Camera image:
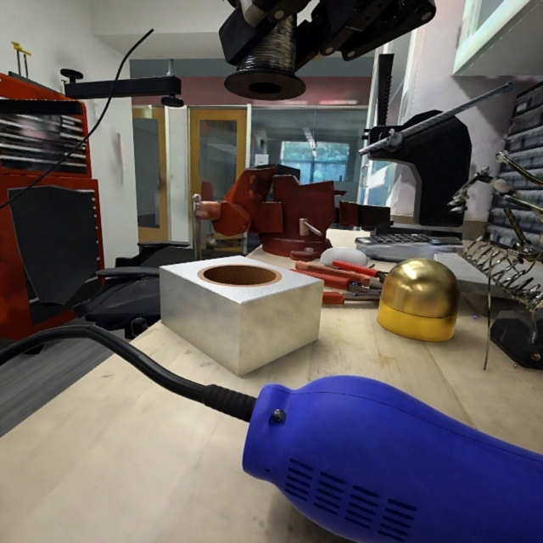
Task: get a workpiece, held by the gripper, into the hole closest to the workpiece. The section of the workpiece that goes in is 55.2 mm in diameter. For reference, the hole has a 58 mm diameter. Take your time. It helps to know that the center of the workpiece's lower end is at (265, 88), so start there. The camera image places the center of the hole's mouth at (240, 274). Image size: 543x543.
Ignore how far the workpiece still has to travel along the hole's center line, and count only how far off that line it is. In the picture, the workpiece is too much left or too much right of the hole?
Too much right

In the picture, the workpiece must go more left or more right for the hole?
More left

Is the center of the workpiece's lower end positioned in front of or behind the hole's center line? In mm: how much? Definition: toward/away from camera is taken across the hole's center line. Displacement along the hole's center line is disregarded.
Unclear from this view: somewhere between 10.0 mm in front and 3.0 mm behind. A closer look or another angle would help.

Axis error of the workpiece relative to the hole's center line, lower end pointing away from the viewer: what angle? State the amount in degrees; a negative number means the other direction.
-2

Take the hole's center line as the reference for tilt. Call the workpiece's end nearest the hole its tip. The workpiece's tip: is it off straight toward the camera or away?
Toward, by 2°.

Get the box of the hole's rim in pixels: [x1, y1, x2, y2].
[203, 265, 276, 285]

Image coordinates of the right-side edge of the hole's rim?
(276, 275)

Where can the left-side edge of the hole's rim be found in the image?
(203, 272)

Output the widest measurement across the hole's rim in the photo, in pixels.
73

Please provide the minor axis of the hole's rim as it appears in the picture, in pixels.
20

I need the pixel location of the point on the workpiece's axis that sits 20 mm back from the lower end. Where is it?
(266, 55)

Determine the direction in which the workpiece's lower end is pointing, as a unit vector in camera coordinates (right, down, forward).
[-0.04, 0.97, 0.23]

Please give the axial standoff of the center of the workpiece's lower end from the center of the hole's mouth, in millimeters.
132.2

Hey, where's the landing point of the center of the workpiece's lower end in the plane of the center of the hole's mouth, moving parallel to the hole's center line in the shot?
(256, 276)

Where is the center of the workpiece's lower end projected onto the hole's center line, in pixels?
(246, 89)
